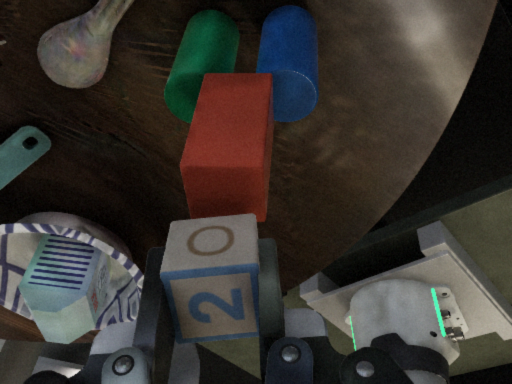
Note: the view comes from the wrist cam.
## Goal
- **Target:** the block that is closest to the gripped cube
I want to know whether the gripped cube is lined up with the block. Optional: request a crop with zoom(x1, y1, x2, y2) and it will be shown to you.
zoom(130, 100, 380, 350)
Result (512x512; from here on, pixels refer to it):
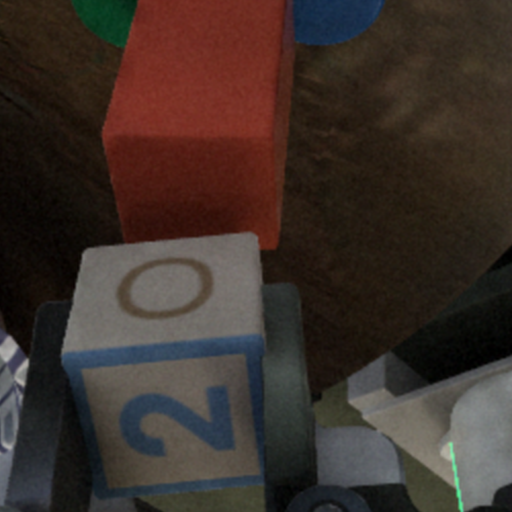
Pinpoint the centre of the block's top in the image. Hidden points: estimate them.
(193, 196)
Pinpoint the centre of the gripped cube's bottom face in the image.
(181, 308)
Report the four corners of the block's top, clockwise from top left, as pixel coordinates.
(98, 133), (273, 136), (278, 253), (123, 248)
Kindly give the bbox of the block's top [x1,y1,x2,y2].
[98, 133, 278, 253]
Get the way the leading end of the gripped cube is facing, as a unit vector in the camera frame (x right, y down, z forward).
[-0.04, -0.48, 0.88]
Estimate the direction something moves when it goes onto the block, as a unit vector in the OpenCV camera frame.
[0.08, -0.72, 0.69]
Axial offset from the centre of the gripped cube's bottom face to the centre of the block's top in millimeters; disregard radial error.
13.0 mm
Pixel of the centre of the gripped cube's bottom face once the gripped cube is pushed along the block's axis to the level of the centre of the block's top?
(189, 253)
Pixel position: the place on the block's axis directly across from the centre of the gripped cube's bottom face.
(184, 251)
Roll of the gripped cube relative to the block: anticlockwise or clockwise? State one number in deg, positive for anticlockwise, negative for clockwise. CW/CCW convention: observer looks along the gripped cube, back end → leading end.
3
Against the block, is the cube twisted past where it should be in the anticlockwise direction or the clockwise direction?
anticlockwise
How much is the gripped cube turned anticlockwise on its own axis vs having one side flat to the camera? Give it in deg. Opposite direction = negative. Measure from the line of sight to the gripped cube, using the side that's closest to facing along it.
10
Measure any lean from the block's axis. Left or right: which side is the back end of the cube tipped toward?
Right
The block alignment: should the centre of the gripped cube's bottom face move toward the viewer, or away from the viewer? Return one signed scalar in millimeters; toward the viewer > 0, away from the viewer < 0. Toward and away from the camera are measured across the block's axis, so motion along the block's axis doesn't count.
15.9
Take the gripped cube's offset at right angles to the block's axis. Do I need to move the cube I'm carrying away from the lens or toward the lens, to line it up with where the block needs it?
I need to move it toward the lens.
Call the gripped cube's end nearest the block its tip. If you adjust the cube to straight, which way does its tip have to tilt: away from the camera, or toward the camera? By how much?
Toward the camera, 18 degrees
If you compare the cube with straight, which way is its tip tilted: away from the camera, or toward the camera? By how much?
Away from the camera, 18 degrees
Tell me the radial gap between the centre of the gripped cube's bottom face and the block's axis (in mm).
16.0 mm
